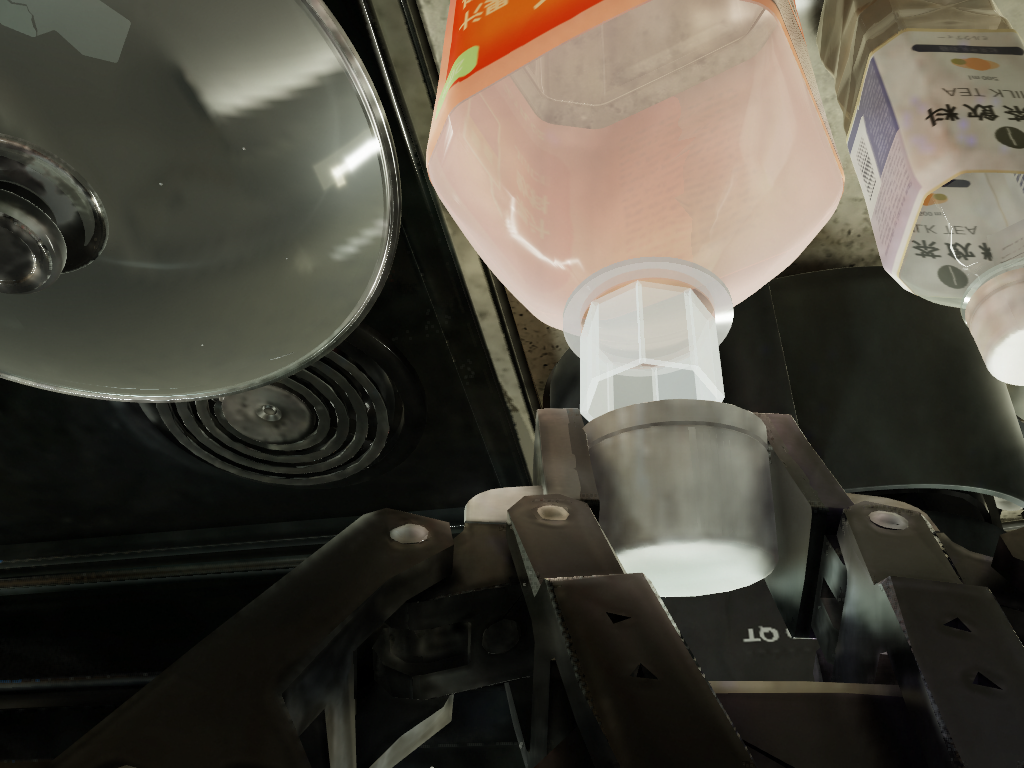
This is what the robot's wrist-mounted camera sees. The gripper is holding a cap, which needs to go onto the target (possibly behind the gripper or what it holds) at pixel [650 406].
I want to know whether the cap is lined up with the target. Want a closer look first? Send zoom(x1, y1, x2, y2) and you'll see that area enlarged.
zoom(460, 250, 870, 660)
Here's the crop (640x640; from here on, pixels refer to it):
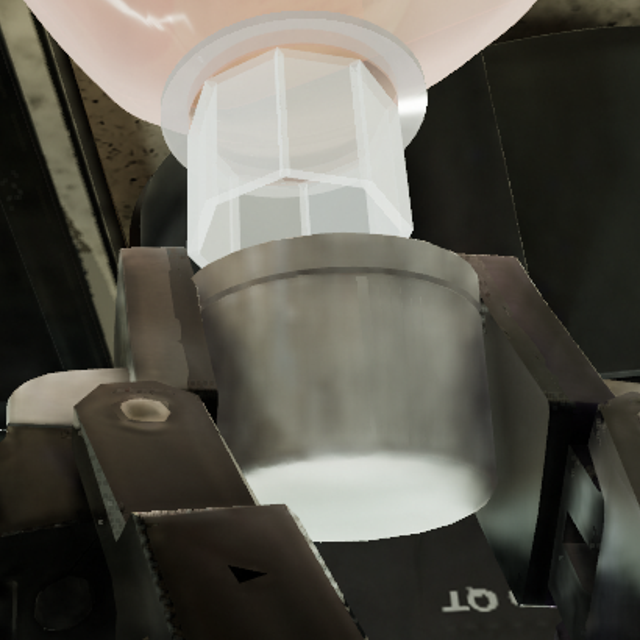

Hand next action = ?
Swing the cap's rear end 13° nearer to the camera, pivoting on its leading end. Shift the cap 2.8 mm to the left and 8.3 mm further from the camera. Then push it straight on.
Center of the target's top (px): [297, 243]
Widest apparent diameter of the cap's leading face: 299 px
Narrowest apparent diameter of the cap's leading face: 123 px
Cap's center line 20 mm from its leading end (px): [341, 471]
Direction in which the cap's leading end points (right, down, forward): [0.00, -0.88, 0.48]
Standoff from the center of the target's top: 14.1 mm
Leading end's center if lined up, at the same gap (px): [303, 340]
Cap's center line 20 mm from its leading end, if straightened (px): [339, 453]
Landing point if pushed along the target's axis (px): [318, 196]
